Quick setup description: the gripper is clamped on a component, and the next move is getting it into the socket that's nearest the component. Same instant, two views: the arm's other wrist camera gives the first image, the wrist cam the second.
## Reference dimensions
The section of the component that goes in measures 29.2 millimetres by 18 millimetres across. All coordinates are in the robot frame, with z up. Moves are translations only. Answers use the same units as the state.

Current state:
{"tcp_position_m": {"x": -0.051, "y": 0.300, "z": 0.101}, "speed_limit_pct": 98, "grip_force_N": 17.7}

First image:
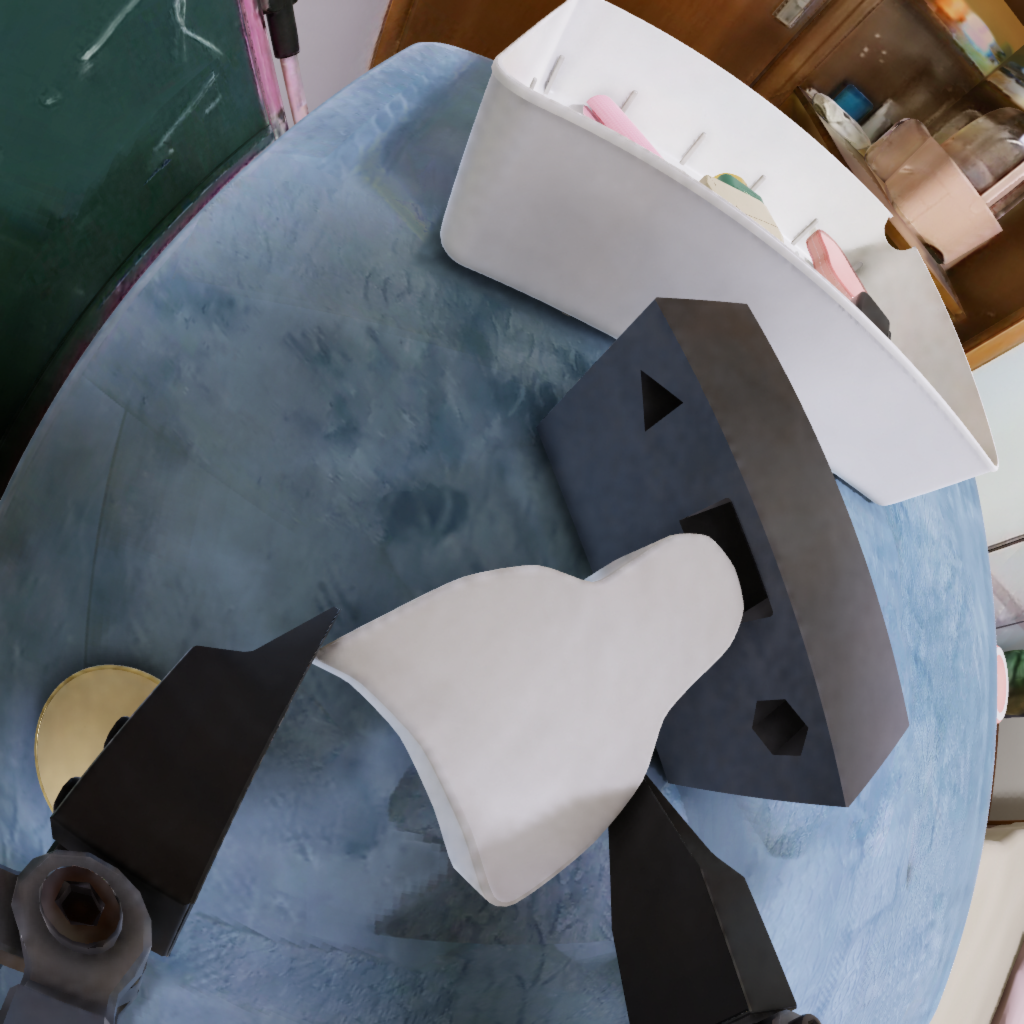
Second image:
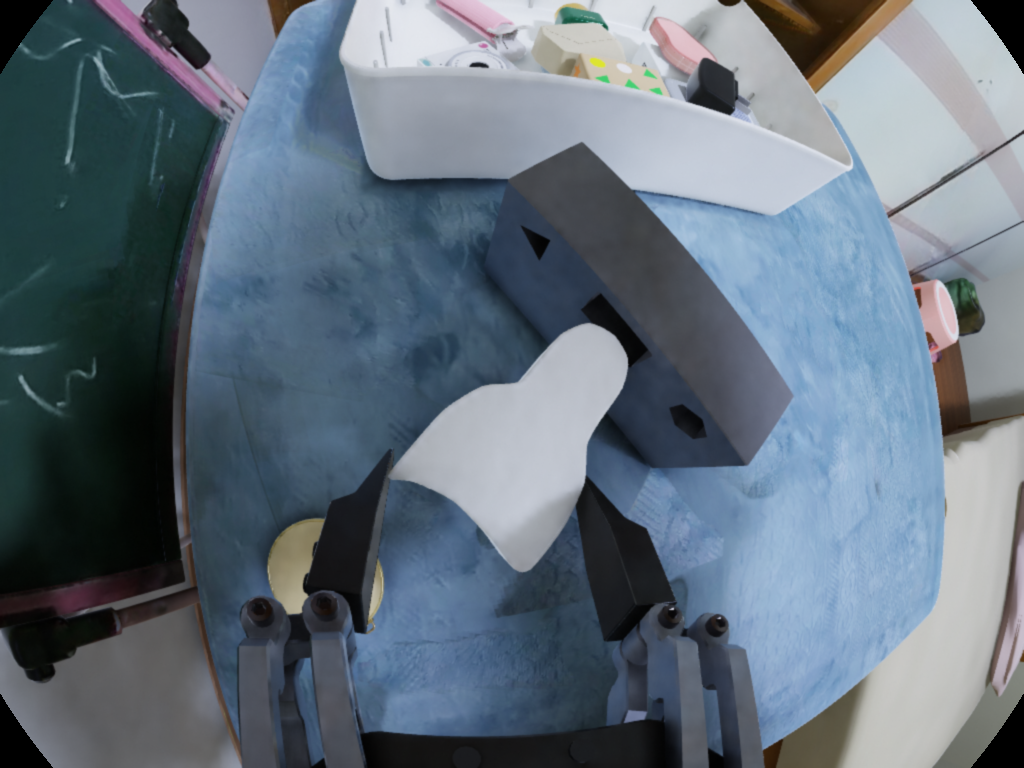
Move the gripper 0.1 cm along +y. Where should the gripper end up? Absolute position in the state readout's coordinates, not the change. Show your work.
Now at {"x": -0.051, "y": 0.300, "z": 0.101}
Move by {"x": 0.000, "y": 0.001, "z": 0.000}
x: -0.051 + 0.000 = -0.051
y: 0.300 + 0.001 = 0.301
z: 0.101 + 0.000 = 0.101
=> {"x": -0.051, "y": 0.301, "z": 0.101}
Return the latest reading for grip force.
17.7 N
